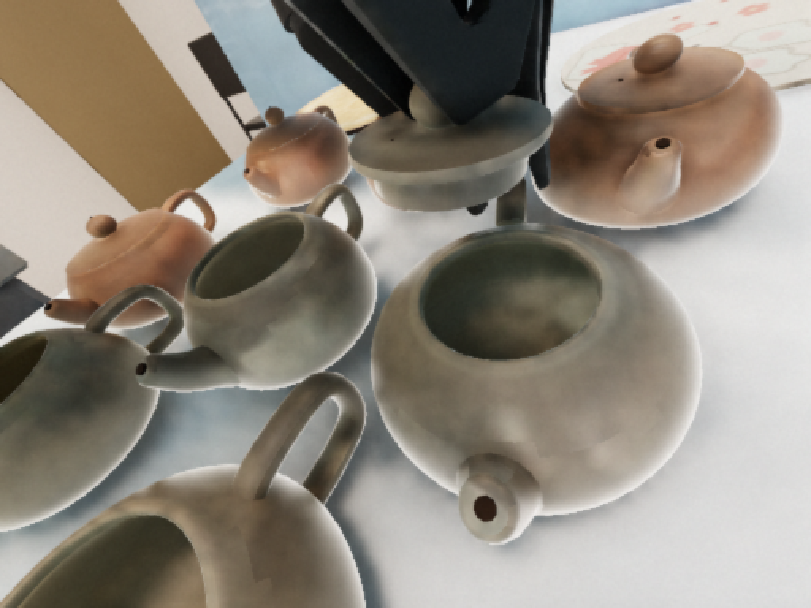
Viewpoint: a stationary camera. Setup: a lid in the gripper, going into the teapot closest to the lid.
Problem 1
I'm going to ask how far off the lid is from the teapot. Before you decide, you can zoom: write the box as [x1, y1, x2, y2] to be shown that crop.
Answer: [310, 100, 760, 550]
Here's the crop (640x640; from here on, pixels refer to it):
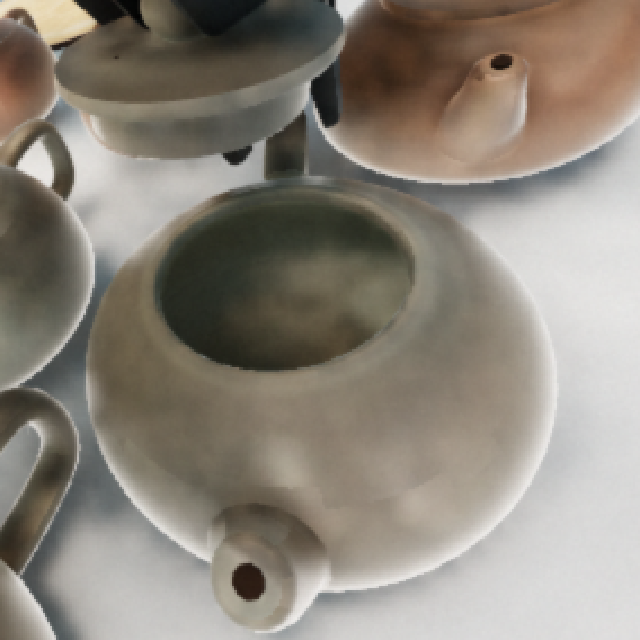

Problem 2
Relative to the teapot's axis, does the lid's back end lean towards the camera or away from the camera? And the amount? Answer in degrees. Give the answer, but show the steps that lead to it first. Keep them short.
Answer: Lower end at (196, 104)
10 mm back along its center line: (190, 42)
If it were straight, that would be at (183, 45)
The difference has a component of 1.1 px away from the camera
At about 2.51 px/mm, that's 1.1 / 2.51 = 0.4 mm
Its back end leans asin(0.4 / 10) = 2° that way, so its lower end points towards the camera
So: 2 degrees away

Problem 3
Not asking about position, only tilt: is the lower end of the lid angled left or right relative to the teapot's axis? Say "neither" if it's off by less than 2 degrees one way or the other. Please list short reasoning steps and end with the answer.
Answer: Lower end at (196, 104)
10 mm back along its center line: (190, 42)
If it were straight, that would be at (183, 45)
The difference has a component of 8.2 px right
At about 6.58 px/mm, that's 8.2 / 6.58 = 1.2 mm
Its back end leans asin(1.2 / 10) = 7° that way, so its lower end points left
So: left

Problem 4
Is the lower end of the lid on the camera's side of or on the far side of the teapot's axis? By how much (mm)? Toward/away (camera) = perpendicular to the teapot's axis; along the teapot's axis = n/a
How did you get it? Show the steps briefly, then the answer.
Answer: Lower end at (196, 104), teapot at (271, 266)
Gap along the axis ≈ 19.7 mm
Pushed straight in, it lands at (216, 195)
Its miss has a component of 80.0 px away from the camera
Scale that way ≈ 3.62 px/mm
Offset = 80.0 / 3.62 = 22.1 mm
So: 22.1 mm to the far side

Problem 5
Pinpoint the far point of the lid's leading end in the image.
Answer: (191, 65)

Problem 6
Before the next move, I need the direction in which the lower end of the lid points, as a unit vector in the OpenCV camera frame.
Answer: [0.18, 0.69, 0.70]

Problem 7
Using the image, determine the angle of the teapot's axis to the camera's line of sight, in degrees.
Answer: 43
